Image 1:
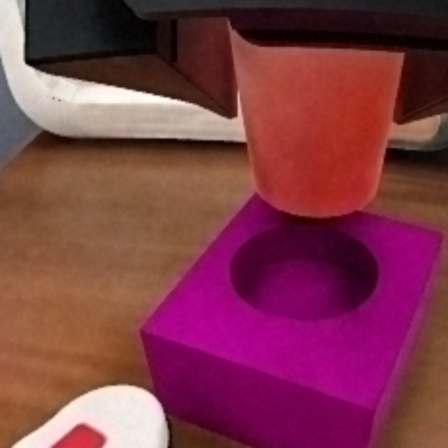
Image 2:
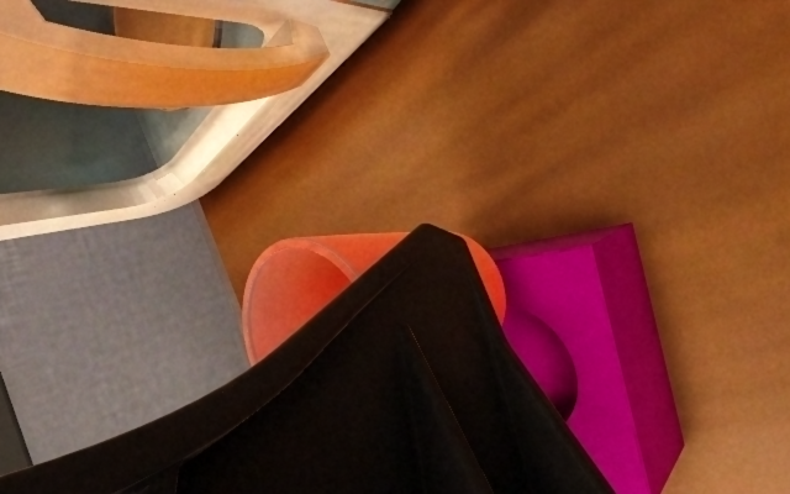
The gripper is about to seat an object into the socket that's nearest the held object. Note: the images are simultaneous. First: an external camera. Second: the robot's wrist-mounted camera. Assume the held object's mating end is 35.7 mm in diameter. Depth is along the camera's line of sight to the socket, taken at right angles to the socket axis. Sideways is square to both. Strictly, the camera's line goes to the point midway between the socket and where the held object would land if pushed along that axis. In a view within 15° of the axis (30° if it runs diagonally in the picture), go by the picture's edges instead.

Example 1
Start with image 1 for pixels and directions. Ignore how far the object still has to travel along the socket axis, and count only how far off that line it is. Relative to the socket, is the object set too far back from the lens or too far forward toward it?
Too far back from the lens, 25.7 mm.

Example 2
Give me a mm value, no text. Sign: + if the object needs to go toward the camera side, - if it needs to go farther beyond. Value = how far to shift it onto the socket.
25.7

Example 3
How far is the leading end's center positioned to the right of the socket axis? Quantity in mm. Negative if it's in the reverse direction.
2.7

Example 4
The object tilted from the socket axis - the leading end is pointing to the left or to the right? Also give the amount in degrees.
left, 1°

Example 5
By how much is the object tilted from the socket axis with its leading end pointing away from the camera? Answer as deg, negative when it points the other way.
-2

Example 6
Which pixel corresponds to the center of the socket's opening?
(304, 267)

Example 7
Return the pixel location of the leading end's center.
(315, 189)

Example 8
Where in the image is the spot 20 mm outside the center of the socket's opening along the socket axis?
(304, 199)

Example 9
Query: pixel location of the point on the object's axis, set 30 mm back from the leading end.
(317, 86)

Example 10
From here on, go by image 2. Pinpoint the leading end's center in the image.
(454, 291)

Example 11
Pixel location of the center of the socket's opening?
(510, 371)

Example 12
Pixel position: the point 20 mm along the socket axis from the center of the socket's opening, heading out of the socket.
(472, 401)

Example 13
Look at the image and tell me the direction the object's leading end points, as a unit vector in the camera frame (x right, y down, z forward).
[0.64, -0.16, 0.75]

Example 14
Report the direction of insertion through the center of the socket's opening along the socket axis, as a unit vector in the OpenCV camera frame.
[0.63, -0.20, 0.75]

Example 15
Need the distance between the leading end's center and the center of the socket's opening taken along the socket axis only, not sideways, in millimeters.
7.0 mm

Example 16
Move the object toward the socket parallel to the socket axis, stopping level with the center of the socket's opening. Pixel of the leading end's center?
(468, 285)

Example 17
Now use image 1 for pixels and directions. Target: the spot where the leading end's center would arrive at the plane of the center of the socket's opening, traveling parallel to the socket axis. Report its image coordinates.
(315, 210)
